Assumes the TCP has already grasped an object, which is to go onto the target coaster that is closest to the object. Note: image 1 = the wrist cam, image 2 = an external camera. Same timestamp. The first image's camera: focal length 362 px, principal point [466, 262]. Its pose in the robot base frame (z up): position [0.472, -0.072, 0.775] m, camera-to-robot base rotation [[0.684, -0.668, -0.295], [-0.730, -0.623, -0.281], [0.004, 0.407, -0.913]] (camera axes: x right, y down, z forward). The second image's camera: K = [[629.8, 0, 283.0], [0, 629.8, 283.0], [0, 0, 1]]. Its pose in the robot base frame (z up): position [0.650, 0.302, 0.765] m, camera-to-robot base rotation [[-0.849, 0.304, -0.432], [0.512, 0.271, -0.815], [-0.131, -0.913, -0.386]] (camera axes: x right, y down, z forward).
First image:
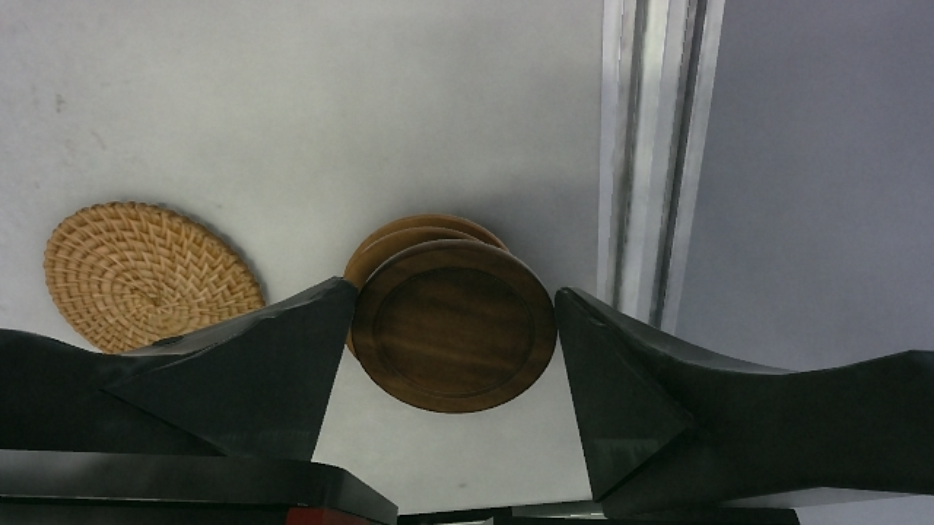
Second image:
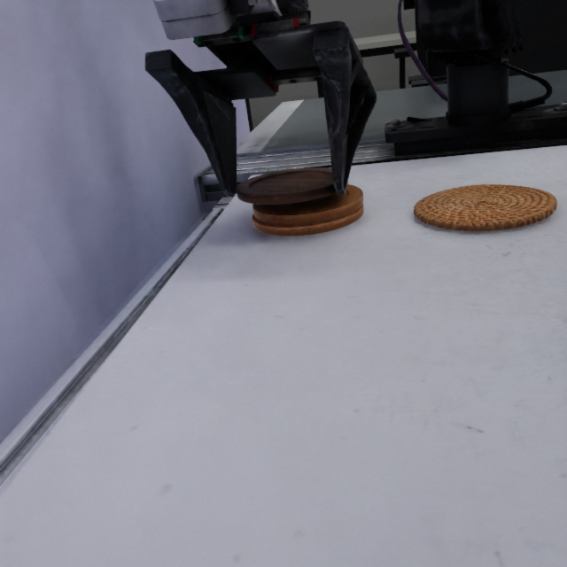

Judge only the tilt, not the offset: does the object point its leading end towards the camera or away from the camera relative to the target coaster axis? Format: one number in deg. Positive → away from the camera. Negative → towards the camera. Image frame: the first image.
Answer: -1

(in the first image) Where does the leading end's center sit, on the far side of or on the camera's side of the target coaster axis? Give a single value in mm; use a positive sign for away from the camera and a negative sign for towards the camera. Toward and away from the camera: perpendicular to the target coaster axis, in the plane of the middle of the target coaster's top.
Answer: -1.8

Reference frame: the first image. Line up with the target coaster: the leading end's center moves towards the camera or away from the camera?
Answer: away

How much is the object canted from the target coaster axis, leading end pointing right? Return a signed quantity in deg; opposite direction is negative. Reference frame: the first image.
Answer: 0
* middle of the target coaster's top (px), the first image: [431, 321]
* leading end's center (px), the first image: [454, 330]
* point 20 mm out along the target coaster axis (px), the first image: [428, 347]
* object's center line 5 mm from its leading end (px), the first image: [454, 336]
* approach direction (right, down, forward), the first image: [0.00, -0.41, 0.91]
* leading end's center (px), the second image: [292, 189]
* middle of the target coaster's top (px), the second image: [307, 197]
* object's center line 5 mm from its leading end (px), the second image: [291, 183]
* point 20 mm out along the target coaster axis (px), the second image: [304, 173]
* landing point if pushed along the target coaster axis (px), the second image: [293, 198]
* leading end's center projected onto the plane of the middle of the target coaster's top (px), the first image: [455, 320]

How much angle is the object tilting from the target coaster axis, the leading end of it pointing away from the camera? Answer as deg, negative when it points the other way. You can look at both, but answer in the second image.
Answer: -1

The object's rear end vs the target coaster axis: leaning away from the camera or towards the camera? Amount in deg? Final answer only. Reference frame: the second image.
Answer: away, 1°

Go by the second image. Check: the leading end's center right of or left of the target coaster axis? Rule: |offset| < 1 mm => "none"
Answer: left
